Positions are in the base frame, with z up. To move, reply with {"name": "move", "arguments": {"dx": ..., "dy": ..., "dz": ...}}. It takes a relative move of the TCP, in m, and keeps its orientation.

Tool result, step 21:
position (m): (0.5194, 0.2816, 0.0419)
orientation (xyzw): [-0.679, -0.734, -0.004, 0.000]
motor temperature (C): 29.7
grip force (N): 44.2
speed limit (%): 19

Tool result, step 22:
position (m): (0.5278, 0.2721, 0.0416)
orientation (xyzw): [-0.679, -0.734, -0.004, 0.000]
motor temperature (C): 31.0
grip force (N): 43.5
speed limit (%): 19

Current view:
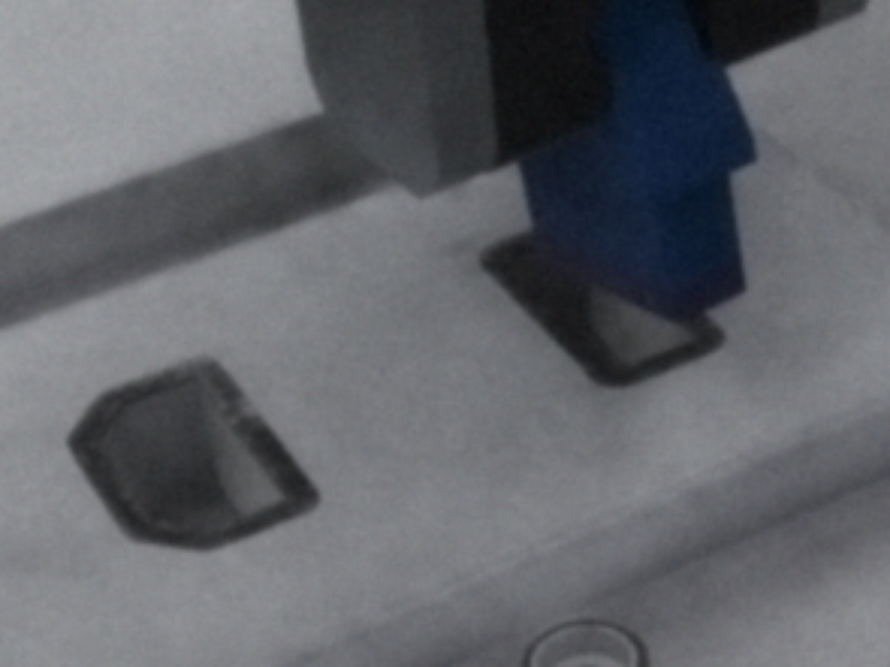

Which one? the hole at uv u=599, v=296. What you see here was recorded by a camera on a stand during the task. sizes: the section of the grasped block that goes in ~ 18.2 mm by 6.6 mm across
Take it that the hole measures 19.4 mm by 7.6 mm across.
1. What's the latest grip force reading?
43.5 N

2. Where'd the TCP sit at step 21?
(0.5194, 0.2816, 0.0419)
